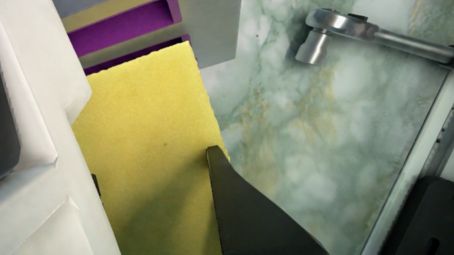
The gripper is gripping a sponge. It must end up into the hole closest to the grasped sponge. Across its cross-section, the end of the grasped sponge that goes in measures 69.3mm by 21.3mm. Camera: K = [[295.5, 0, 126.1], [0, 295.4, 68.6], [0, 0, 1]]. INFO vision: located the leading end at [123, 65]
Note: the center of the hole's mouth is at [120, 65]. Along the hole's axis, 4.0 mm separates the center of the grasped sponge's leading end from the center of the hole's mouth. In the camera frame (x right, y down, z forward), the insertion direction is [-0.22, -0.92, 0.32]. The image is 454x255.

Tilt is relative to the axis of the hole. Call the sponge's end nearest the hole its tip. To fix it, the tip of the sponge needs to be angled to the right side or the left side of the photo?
It needs to be angled to the right side.

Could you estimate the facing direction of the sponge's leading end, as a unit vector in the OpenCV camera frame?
[-0.29, -0.95, 0.13]

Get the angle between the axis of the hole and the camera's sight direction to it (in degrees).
70

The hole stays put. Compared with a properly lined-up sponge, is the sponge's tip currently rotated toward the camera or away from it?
The tip is rotated 11° toward the camera.

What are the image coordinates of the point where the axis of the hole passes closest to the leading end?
[122, 71]

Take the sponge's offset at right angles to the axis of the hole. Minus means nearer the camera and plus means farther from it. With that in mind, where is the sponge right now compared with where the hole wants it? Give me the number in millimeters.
-9.7 mm

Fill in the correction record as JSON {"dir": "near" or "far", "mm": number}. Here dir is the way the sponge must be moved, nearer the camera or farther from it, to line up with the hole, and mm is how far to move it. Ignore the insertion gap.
{"dir": "far", "mm": 9.7}

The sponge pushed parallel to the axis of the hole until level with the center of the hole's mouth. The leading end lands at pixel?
[122, 58]
